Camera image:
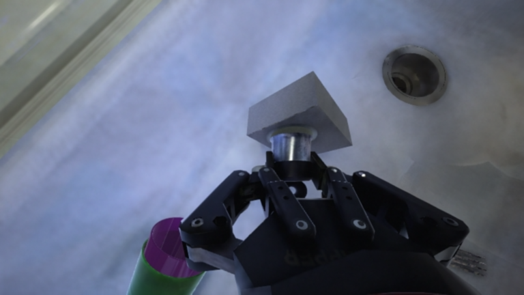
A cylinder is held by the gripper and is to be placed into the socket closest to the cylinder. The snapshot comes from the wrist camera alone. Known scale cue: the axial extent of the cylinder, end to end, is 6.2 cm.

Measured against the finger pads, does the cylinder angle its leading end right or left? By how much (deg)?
2° right

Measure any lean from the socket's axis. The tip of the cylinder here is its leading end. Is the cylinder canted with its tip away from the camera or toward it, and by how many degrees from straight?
Tip toward the camera, 11°

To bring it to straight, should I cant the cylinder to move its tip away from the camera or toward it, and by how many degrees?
Tip away from the camera, 11°

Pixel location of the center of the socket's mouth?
[291, 137]

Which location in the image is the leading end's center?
[290, 139]

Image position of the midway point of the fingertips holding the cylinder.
[289, 159]

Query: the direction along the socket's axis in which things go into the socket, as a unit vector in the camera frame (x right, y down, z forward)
[0.04, -0.90, 0.43]

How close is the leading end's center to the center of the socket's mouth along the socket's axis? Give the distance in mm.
5.4 mm

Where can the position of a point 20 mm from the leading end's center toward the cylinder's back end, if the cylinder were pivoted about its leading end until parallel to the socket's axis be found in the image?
[291, 157]

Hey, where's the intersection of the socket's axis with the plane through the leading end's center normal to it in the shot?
[291, 141]

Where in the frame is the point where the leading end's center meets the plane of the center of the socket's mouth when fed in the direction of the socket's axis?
[290, 134]
